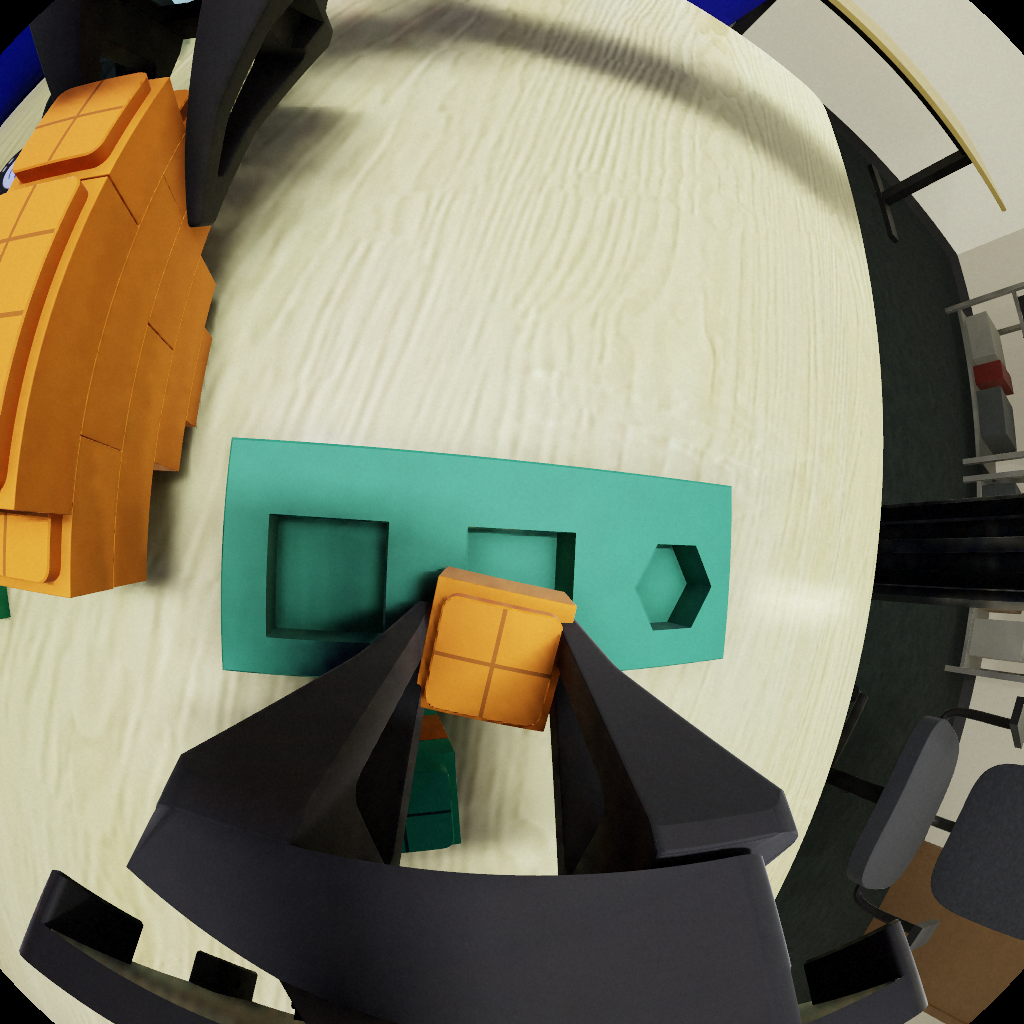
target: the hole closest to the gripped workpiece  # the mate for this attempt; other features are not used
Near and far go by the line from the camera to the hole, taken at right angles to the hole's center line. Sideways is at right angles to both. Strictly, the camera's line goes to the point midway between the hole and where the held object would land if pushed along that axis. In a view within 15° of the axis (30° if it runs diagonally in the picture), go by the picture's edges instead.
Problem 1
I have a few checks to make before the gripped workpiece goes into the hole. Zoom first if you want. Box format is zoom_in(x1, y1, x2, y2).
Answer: zoom_in(240, 480, 620, 860)
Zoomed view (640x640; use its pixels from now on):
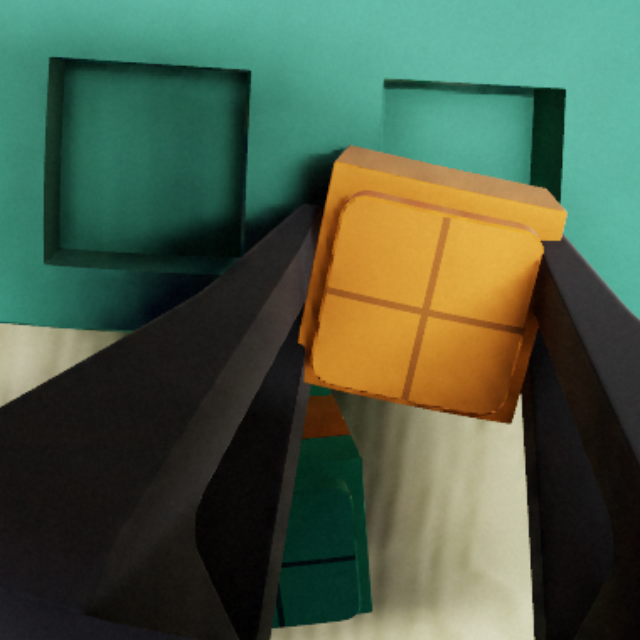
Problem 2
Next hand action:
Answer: Tilt the gripped workpiece's rear end 10° toward the top of the picture and 12° away from the viewer, pivoting on its leading end. Roll it 10° anticlockwise, as seen from its rear end. Move the gripped workpiece 0.0157 m toward the top of the picture and 0.0033 m away from the viewer. Then slide it straight in.
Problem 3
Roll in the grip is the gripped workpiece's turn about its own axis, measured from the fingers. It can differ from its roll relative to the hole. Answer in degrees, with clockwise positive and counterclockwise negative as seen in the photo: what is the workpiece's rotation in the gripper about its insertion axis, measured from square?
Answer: +10°
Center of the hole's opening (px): (473, 181)
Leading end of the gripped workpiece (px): (426, 264)
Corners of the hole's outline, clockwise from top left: (383, 78), (566, 88), (556, 273), (374, 277)
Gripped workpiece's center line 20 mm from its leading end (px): (425, 302)
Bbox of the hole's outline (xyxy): [374, 78, 566, 277]
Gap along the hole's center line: 0.0075 m
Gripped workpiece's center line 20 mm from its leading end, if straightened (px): (465, 294)
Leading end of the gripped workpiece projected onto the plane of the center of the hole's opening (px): (414, 255)
